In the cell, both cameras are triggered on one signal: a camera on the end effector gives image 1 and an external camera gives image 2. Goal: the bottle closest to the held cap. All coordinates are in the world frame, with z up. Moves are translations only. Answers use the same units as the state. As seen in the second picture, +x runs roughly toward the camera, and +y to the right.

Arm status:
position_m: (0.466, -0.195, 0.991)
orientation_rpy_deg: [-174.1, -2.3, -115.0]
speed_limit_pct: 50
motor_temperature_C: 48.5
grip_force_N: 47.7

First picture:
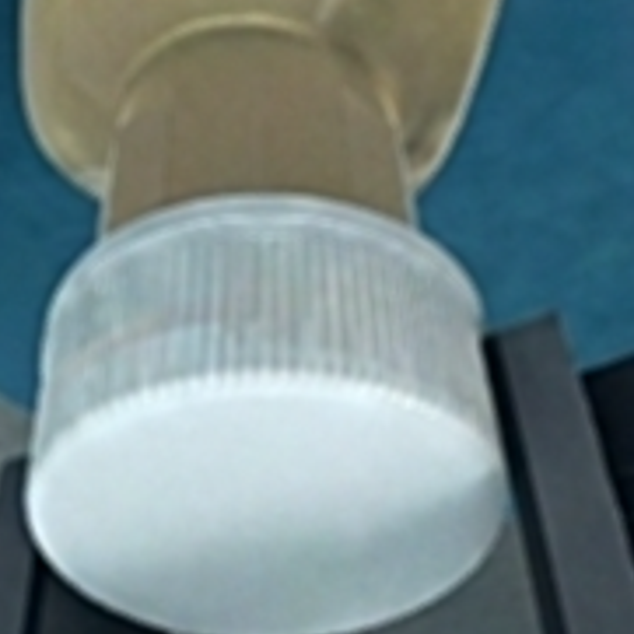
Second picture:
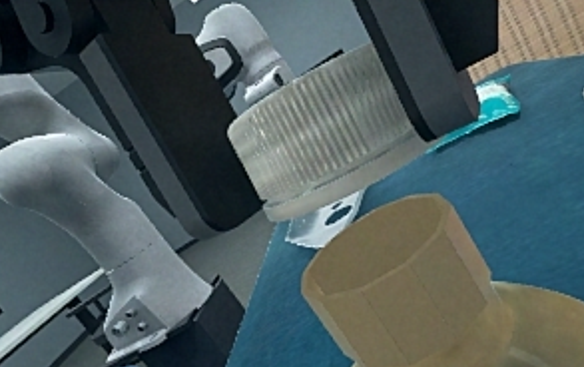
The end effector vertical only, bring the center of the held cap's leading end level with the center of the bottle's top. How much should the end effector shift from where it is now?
(0.000, 0.000, -0.012)
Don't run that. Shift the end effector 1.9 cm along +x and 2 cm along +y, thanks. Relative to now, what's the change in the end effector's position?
(0.019, 0.020, 0.000)
